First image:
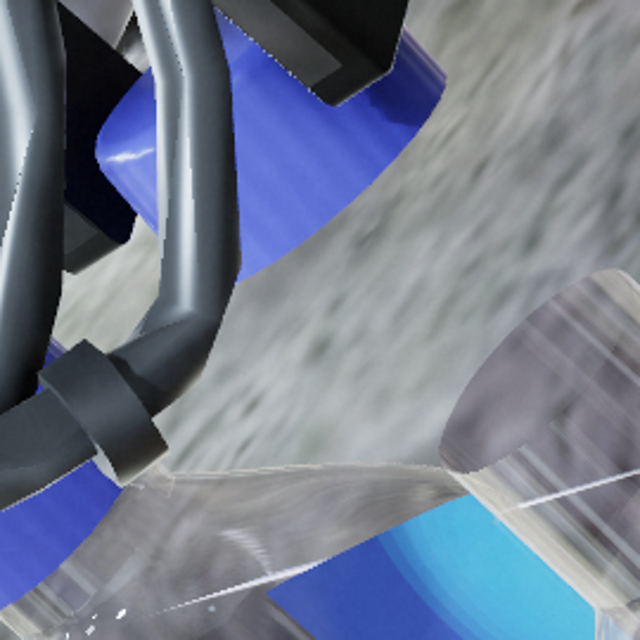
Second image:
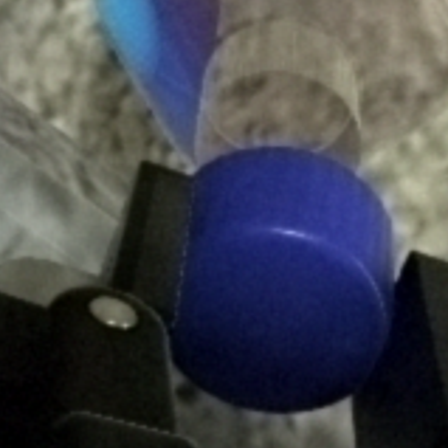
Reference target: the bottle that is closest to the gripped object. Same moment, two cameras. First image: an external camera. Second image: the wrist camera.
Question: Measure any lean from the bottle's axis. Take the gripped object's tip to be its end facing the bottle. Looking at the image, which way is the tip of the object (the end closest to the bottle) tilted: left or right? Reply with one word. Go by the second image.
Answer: right

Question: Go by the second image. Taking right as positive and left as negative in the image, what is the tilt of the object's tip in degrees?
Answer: 3°

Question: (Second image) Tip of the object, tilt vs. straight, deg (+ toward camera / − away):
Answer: 7°

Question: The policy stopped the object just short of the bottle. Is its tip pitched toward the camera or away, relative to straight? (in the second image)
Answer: Its tip is pitched toward the camera.

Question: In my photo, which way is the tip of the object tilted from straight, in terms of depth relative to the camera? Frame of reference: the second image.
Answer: Toward the camera

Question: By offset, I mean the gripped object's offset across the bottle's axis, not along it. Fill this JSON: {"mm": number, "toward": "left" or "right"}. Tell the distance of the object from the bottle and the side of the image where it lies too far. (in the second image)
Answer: {"mm": 0.6, "toward": "right"}
